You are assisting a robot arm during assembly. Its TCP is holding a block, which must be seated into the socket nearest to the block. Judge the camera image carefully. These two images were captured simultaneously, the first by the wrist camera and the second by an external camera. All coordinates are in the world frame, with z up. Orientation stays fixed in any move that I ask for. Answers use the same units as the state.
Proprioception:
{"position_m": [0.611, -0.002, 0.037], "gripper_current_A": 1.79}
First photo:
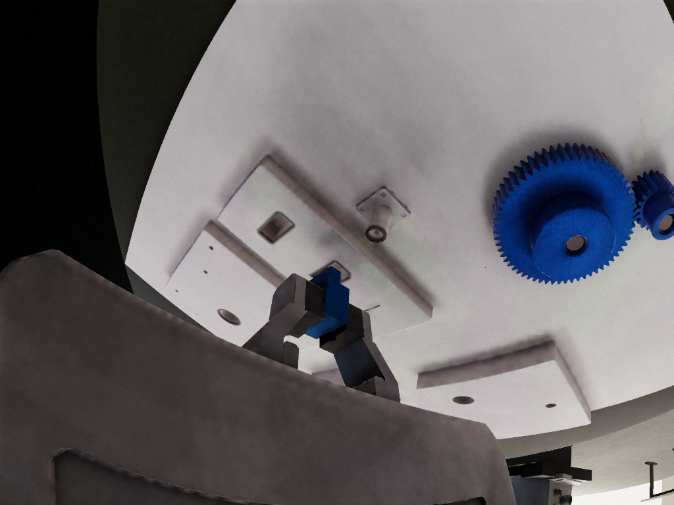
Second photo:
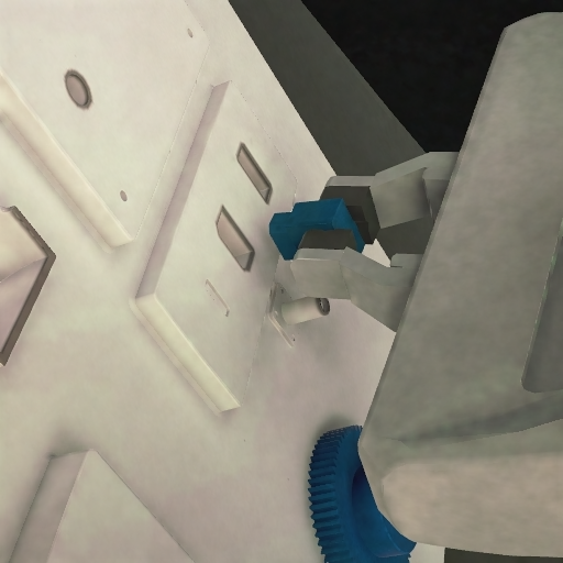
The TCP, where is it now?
[0.611, -0.002, 0.037]
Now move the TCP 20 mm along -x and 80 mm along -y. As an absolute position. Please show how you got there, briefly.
Now at [0.611, -0.002, 0.037]
Move by [-0.020, -0.080, 0.000]
x: 0.611 - 0.020 = 0.591
y: -0.002 - 0.080 = -0.082
z: 0.037 + 0.000 = 0.037
=> [0.591, -0.082, 0.037]
